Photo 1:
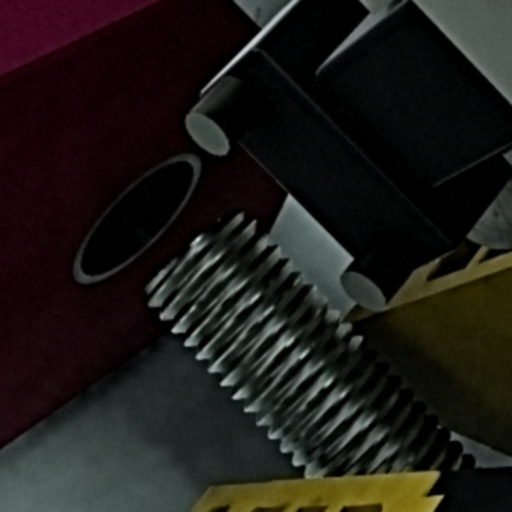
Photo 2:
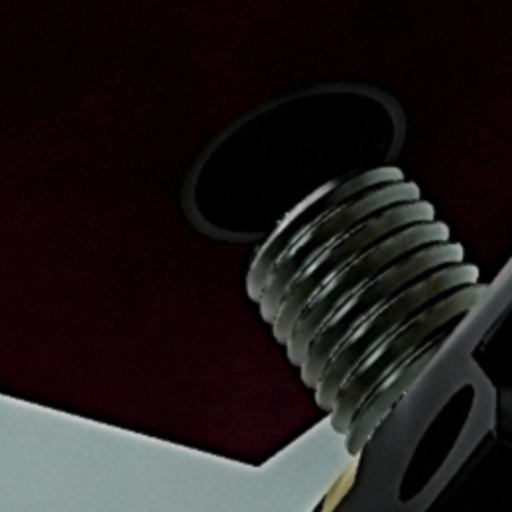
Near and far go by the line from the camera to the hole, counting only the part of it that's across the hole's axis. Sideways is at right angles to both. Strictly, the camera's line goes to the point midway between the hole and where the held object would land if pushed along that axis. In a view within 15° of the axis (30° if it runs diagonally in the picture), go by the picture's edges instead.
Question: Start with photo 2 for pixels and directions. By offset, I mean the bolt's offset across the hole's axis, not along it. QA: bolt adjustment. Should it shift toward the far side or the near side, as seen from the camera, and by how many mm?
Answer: Far side, 3 mm
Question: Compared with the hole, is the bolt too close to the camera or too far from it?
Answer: Too close
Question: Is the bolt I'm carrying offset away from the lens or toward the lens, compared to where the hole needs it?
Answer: It's offset toward the lens.
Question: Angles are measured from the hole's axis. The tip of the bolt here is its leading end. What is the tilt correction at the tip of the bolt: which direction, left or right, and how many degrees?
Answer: Right, 10°
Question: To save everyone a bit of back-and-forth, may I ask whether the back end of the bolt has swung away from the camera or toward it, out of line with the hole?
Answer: Away
